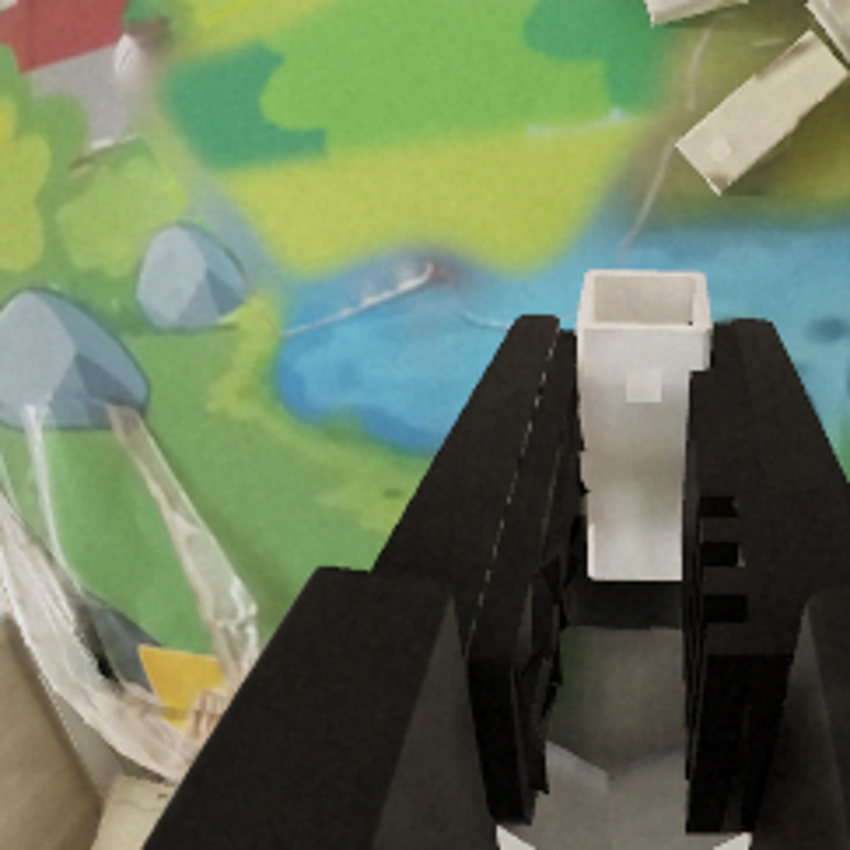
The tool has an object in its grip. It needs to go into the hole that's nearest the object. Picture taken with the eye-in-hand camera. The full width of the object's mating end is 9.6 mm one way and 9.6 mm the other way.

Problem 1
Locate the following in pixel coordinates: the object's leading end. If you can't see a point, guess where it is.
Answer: (638, 546)
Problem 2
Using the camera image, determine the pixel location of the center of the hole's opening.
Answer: (622, 584)
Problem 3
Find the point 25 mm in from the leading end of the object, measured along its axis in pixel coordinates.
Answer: (644, 310)
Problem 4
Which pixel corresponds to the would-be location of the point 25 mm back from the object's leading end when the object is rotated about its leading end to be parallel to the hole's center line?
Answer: (638, 303)
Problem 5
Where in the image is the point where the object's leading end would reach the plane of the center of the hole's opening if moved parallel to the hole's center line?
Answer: (638, 586)
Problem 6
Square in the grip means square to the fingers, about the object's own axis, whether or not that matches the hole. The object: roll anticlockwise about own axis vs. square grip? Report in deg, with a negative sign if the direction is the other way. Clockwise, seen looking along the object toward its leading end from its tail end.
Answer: 0.7
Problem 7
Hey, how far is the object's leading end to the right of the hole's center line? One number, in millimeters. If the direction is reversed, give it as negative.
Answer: 2
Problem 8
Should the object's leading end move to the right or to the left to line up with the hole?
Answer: Left
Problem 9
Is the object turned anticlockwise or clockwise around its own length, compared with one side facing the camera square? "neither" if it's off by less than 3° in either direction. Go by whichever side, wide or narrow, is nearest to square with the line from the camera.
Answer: neither
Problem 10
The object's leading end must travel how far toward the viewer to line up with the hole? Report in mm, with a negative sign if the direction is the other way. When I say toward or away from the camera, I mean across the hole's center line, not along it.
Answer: 0
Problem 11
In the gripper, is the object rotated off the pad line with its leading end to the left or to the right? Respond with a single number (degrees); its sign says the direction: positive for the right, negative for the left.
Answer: -0.1
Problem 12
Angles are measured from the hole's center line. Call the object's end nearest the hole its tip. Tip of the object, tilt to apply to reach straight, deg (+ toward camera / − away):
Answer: 2.6°
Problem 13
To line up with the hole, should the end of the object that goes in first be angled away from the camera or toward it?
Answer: toward
